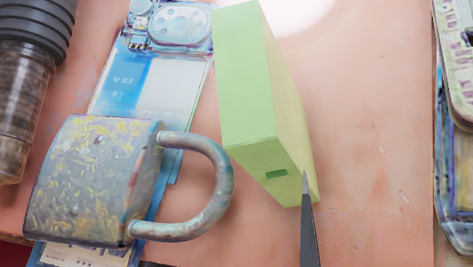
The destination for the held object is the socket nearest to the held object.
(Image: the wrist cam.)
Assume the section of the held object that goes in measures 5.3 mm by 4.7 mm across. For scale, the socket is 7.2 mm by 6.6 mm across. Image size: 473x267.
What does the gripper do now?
Tilt the held object's rear end 6° to the right, pivoting on its leading end. Roll it 3° clockwise, as seen from its rear end. Shift the held object 8.5 mm to the left and 1.5 mm away from the viewer. Then guide it straight in.
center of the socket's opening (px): (275, 174)
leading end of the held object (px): (304, 171)
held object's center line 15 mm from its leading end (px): (307, 223)
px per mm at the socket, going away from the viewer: 1.0
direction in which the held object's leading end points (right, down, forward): [-0.04, -0.92, 0.40]
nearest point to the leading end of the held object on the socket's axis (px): (276, 177)
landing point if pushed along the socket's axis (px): (304, 168)
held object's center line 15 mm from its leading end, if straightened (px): (313, 222)
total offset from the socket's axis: 8.6 mm
